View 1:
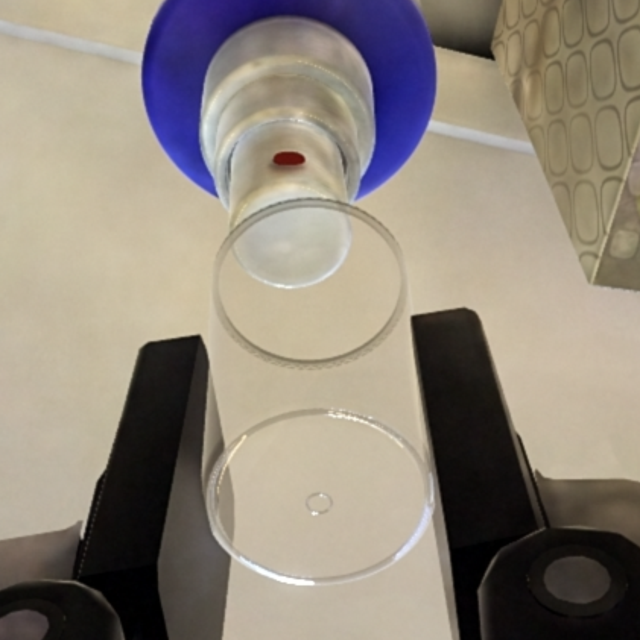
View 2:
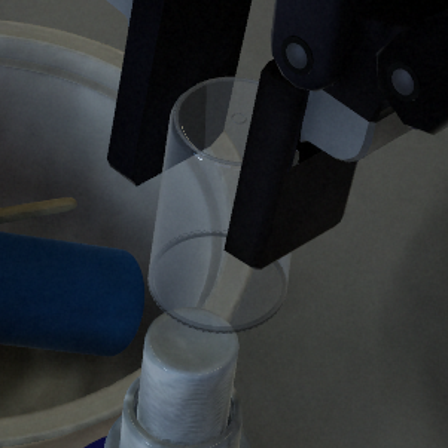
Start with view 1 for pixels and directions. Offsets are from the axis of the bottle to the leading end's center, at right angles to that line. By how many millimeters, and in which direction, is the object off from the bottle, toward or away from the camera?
2 mm toward the camera
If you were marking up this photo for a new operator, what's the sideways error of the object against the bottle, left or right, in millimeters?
Right, 2 mm
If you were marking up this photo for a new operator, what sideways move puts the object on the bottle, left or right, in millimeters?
Left, 2 mm
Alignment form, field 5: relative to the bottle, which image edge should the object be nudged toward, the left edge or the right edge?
Left edge
